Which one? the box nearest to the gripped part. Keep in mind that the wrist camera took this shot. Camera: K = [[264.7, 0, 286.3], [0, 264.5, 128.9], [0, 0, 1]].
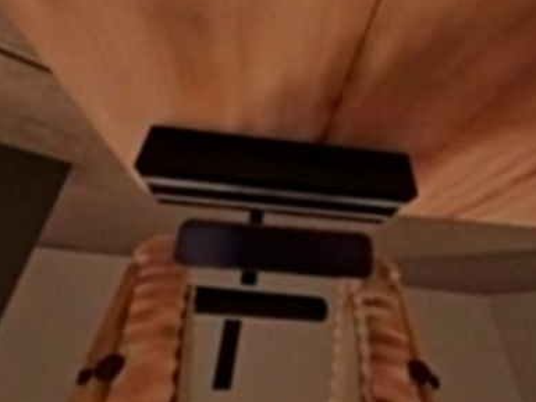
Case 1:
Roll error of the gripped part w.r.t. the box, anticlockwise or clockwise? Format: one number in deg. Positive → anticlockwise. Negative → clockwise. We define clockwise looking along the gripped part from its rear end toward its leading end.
-1
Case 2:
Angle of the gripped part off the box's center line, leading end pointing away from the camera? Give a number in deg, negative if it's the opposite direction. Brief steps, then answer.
If it were straight, the gripped part would be seen about 73° from end-on
It's seen about 89° from end-on
Its rear end leans 89 - 73 = 16° further from the camera, so its leading end points nearer to the camera
Final answer: -16
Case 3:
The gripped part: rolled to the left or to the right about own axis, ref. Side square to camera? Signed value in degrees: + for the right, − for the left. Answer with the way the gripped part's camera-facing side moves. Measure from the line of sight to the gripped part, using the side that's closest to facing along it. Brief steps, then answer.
Across its leading end, its midline runs from (196, 219) to (349, 232)
Square to the camera, that would run from (197, 220) to (351, 232)
So it's rolled about 5° to the right
Final answer: 5
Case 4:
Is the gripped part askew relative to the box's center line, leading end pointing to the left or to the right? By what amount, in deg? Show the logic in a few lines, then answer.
Leading end at (274, 226)
10 mm back along its center line: (273, 248)
If it were straight, that would be at (273, 247)
The difference has a component of 0.2 px to the left
At about 2.08 px/mm, that's 0.2 / 2.08 = 0.1 mm
Its rear end leans asin(0.1 / 10) = 1° that way, so its leading end points to the right
Final answer: Right, 1 degree
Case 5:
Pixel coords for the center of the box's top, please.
(276, 200)
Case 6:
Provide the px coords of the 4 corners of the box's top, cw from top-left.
(132, 167), (419, 196), (381, 225), (157, 204)
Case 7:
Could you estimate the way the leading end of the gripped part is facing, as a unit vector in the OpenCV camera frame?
[0.07, -0.93, 0.37]
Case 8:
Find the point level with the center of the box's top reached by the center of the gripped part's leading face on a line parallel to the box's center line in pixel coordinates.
(278, 179)
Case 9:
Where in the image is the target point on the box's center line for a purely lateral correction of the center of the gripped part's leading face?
(273, 242)
